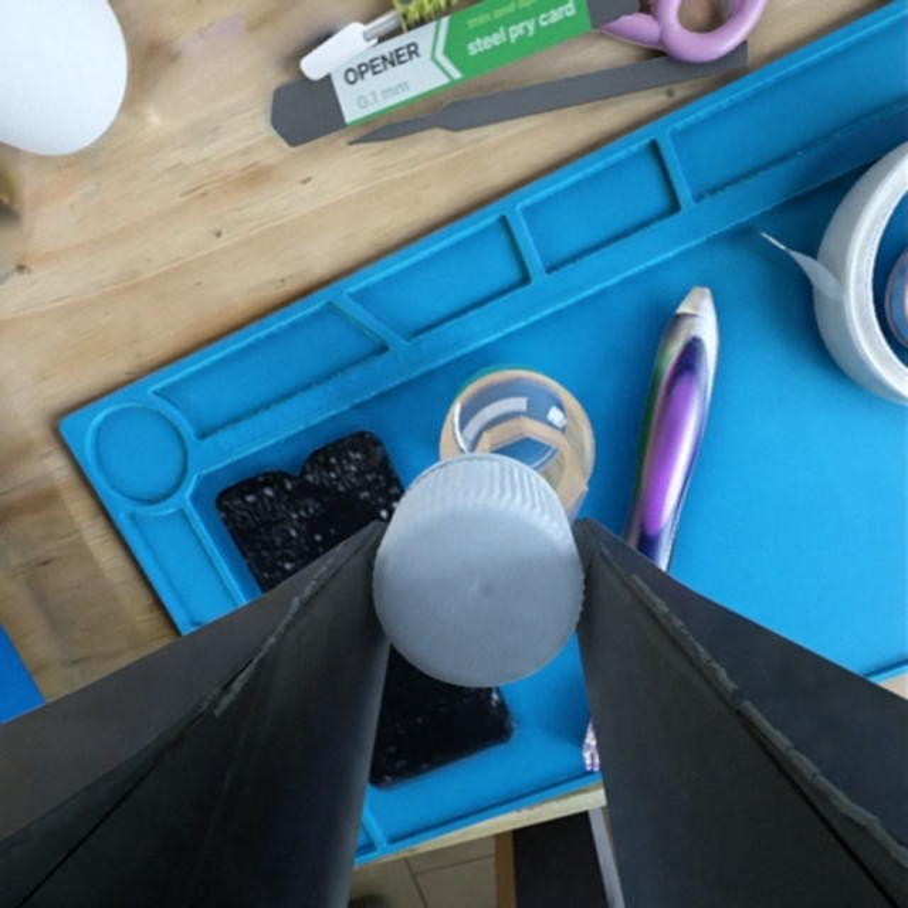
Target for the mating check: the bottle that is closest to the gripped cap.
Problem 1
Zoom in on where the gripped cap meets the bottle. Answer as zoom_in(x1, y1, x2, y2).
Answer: zoom_in(280, 240, 680, 640)
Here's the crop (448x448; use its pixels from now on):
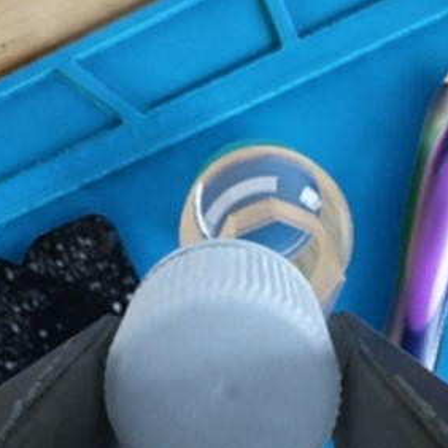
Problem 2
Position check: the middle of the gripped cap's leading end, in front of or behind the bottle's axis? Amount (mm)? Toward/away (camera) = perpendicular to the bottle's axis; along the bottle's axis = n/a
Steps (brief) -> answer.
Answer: Leading end at (224, 332), bottle at (277, 279)
Gap along the axis ≈ 22.9 mm
Pushed straight on, it lands at (224, 291)
Its miss has a component of 5.6 px away from the viewer
Scale that way ≈ 4.87 px/mm
Offset = 5.6 / 4.87 = 1.1 mm
So: 1.1 mm behind
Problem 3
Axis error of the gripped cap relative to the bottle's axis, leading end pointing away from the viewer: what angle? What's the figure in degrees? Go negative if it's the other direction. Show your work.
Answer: Leading end at (224, 332)
20 mm back along its center line: (221, 388)
If it were straight, that would be at (223, 385)
The difference has a component of 3.3 px away from the viewer
At about 6.98 px/mm, that's 3.3 / 6.98 = 0.5 mm
Its tail end leans asin(0.5 / 20) = 1° that way, so its leading end points toward the viewer
So: -1
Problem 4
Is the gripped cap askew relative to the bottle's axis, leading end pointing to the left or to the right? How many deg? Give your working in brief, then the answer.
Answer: Leading end at (224, 332)
20 mm back along its center line: (221, 388)
If it were straight, that would be at (223, 385)
The difference has a component of 2.8 px to the left
At about 7.49 px/mm, that's 2.8 / 7.49 = 0.4 mm
Its tail end leans asin(0.4 / 20) = 1° that way, so its leading end points to the right
So: 1° right
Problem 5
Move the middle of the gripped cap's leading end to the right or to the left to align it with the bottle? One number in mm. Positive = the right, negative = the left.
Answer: +10.5
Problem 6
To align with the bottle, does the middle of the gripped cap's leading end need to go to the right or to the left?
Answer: Right
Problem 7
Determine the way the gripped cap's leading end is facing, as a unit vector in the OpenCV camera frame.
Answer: [0.06, -0.24, 0.97]
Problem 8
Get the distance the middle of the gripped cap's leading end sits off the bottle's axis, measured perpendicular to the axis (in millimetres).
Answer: 10.6
